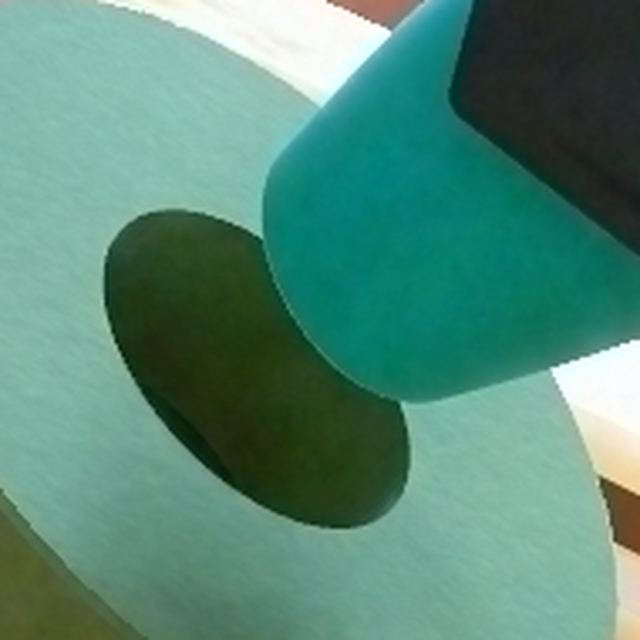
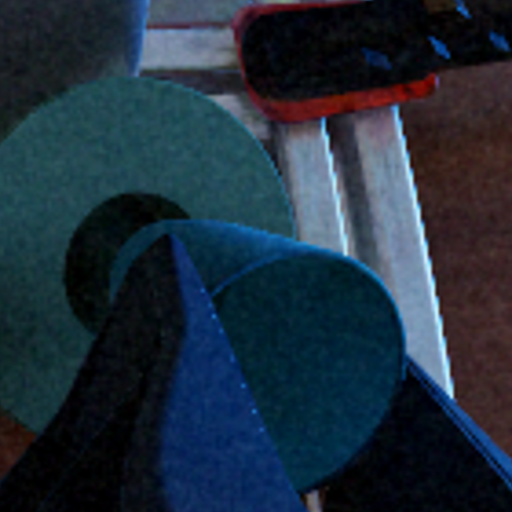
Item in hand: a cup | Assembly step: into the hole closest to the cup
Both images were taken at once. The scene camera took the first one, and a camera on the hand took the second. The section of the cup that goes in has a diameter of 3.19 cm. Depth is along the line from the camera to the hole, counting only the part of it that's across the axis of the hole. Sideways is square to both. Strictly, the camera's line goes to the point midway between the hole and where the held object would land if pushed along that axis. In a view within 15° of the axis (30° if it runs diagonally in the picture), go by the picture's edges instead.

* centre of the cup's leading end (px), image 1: (365, 271)

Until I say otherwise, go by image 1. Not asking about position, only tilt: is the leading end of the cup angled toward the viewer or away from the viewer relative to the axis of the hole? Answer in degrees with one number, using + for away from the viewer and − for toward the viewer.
6.4

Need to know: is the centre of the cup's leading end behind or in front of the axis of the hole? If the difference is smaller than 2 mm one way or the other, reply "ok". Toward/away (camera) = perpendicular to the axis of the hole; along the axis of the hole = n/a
ok
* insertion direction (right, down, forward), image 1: [-0.63, 0.58, 0.52]
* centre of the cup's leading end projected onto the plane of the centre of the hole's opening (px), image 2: (139, 271)
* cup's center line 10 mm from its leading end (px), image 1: (448, 220)

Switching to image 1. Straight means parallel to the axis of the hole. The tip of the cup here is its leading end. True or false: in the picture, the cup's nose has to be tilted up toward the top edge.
False

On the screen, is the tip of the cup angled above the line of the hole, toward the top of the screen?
Yes
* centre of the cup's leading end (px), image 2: (169, 279)
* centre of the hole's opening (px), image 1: (259, 367)
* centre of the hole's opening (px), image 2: (137, 270)
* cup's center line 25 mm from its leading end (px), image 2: (216, 319)
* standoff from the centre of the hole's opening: 13.7 mm
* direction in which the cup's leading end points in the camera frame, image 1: [-0.68, 0.42, 0.60]
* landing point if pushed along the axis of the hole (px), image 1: (263, 366)
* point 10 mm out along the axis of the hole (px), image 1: (333, 297)
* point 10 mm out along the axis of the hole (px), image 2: (158, 276)

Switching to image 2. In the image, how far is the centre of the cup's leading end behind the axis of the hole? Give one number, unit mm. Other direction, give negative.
0.5
